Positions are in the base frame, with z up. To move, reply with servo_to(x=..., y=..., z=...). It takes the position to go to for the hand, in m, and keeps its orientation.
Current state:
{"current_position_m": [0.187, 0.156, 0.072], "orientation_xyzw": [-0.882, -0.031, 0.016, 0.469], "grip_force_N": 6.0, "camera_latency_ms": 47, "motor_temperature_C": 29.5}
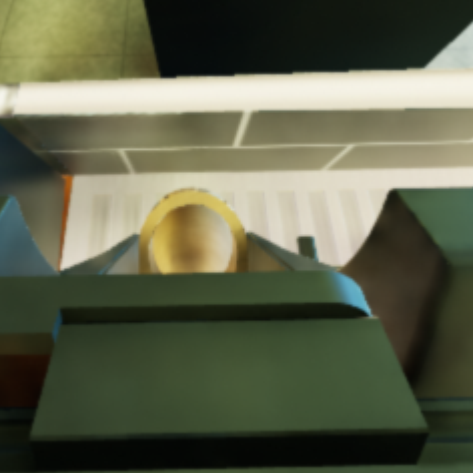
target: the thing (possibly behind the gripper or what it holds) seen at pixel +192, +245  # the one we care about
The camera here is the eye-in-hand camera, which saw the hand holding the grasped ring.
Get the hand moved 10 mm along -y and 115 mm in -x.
servo_to(x=0.072, y=0.146, z=0.072)
